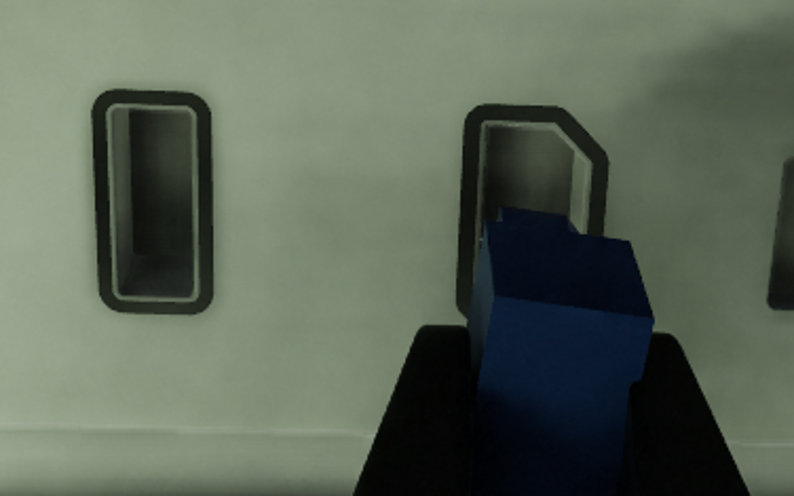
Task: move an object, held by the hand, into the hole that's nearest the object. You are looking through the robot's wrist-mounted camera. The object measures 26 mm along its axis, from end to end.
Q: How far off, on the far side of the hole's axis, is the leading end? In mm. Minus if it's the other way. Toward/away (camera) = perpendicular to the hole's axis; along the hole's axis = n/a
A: 0
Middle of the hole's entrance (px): (532, 216)
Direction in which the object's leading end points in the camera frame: [-0.06, -0.40, 0.92]
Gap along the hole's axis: 19 mm
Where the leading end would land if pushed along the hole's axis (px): (515, 221)
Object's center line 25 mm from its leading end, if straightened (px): (549, 428)
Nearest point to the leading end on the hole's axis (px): (546, 292)
